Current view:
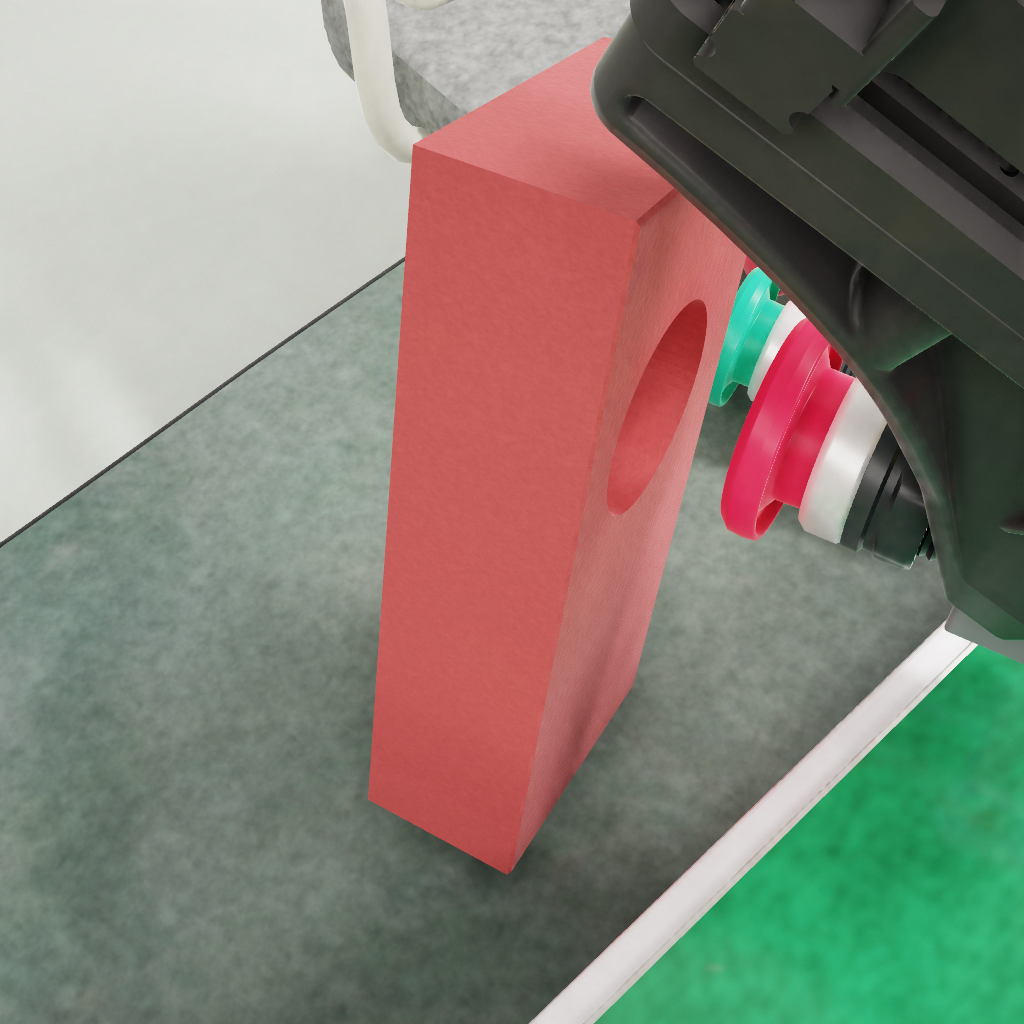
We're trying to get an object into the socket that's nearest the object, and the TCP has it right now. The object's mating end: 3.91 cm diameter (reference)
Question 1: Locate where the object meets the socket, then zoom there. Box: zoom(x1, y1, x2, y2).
zoom(500, 240, 960, 700)
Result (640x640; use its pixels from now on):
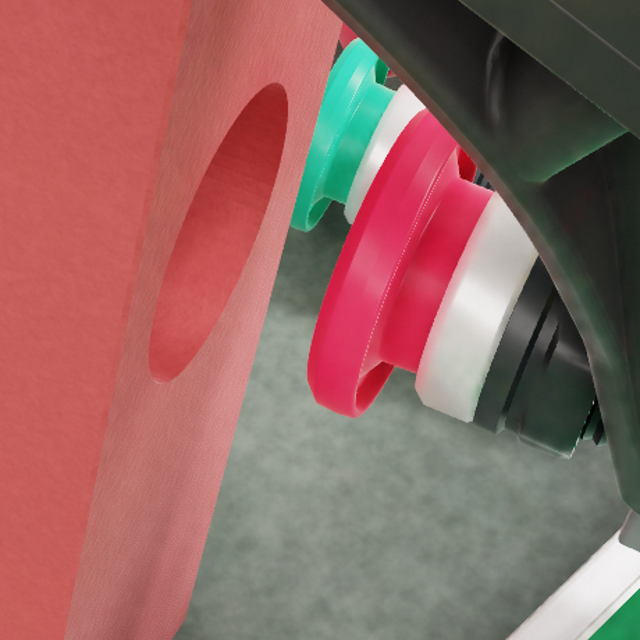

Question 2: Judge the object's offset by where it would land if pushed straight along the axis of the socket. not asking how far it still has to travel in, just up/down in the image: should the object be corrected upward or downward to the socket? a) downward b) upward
a

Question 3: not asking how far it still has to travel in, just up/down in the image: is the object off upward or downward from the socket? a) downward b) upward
b

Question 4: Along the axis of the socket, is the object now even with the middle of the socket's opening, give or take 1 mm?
no

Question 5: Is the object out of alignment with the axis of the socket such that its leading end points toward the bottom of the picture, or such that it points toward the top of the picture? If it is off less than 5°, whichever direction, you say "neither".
neither
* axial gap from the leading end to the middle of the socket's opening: 16.8 mm
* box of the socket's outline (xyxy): [149, 83, 287, 383]
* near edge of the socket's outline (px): (182, 223)

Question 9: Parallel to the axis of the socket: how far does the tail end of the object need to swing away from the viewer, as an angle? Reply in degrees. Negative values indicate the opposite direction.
1
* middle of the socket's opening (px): (220, 236)
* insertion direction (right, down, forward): [-0.87, -0.38, 0.30]
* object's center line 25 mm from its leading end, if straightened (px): (558, 322)
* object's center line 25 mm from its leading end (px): (558, 323)
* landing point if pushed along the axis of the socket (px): (230, 196)

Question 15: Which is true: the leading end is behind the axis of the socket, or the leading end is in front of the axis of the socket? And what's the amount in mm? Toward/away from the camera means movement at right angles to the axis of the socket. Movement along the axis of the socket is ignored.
in front, 3.1 mm

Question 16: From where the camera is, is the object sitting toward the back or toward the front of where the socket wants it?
front
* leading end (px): (357, 245)
